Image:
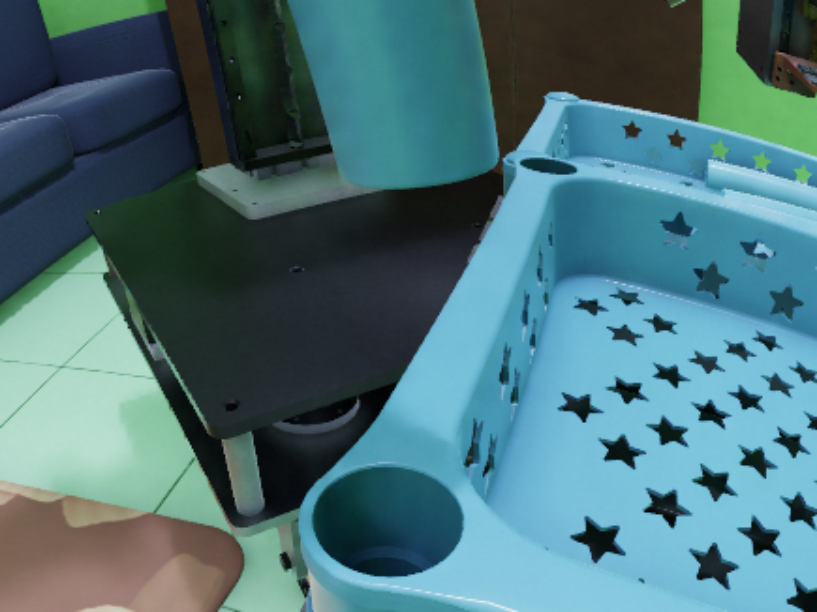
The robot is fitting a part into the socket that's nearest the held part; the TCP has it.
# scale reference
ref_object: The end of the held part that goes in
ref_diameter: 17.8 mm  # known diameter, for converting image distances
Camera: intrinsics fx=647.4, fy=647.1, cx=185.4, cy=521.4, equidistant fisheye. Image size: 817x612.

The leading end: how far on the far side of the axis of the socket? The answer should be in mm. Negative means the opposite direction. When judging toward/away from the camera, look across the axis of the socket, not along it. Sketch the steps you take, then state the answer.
Leading end at x=420, y=171, socket at x=388, y=515
Gap along the axis ≈ 39.1 mm
Pushed straight in, it lands at x=421, y=444
Its miss has a component of 72.1 px further from the camera
Scale that way ≈ 5.14 px/mm
Offset = 72.1 / 5.14 = 14.0 mm
Answer: 14.0
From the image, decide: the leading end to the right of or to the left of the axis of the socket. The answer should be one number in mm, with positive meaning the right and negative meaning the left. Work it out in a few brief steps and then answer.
Leading end at x=420, y=171, socket at x=388, y=515
Gap along the axis ≈ 39.1 mm
Pushed straight in, it lands at x=421, y=444
Its miss has a component of 29.9 px to the right
Scale that way ≈ 7.36 px/mm
Offset = 29.9 / 7.36 = 4.1 mm
Answer: 4.1
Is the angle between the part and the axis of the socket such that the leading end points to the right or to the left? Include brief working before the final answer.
Leading end at x=420, y=171
10 mm back along its center line: x=402, y=83
If it were straight, that would be at x=413, y=82
The difference has a component of 11.6 px to the left
At about 9.68 px/mm, that's 11.6 / 9.68 = 1.2 mm
Its top leans asin(1.2 / 10) = 7° that way, so its leading end points to the right
Answer: right
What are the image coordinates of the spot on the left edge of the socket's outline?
x=313, y=511
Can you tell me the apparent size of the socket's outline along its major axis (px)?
151 px
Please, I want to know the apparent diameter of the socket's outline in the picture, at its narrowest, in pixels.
112 px
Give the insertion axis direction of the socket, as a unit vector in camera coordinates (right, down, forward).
[0.21, 0.68, 0.70]
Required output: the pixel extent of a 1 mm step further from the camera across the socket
5.8
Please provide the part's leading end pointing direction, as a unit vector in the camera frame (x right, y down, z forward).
[0.31, 0.69, 0.65]
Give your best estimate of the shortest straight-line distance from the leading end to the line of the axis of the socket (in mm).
14.6 mm
